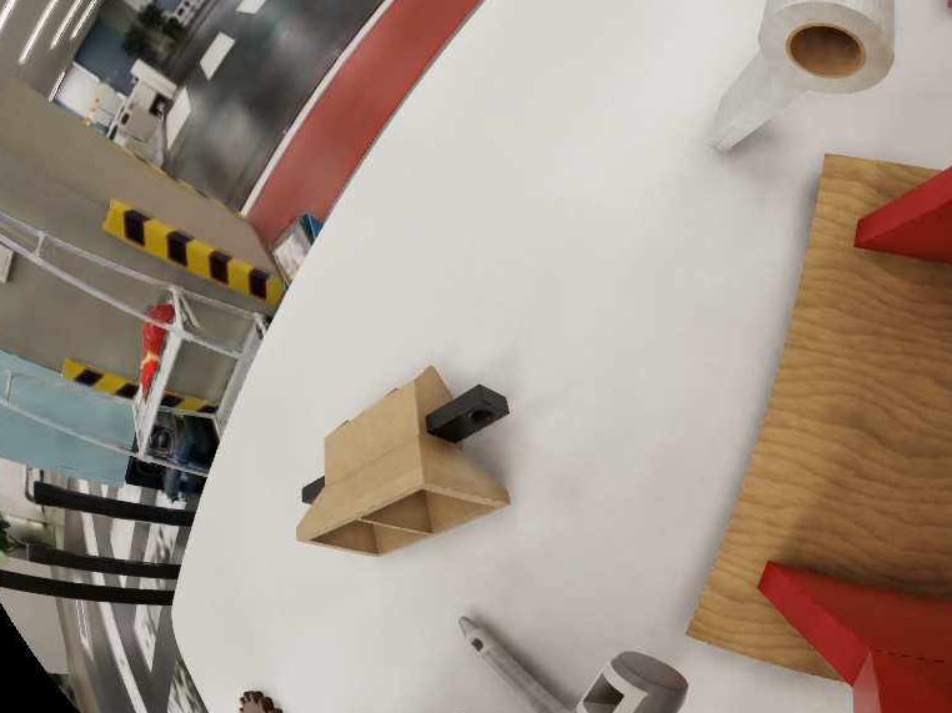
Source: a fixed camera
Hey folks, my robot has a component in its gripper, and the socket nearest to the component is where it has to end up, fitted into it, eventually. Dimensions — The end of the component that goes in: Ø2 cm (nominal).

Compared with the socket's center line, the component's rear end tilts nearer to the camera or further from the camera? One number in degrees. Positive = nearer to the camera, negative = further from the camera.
11
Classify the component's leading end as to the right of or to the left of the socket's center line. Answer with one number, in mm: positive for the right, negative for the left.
0.1
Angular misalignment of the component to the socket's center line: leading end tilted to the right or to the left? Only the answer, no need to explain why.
Right
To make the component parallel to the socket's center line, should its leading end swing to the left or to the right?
Left
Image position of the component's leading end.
(654, 669)
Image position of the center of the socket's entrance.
(825, 52)
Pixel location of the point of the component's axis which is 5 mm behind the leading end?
(643, 685)
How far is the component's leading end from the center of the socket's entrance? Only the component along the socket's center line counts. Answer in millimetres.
159.8 mm
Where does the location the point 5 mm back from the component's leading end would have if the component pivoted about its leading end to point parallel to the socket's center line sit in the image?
(647, 685)
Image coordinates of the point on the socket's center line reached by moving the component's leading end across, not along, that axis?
(654, 668)
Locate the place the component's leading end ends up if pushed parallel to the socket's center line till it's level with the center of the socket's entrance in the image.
(826, 50)
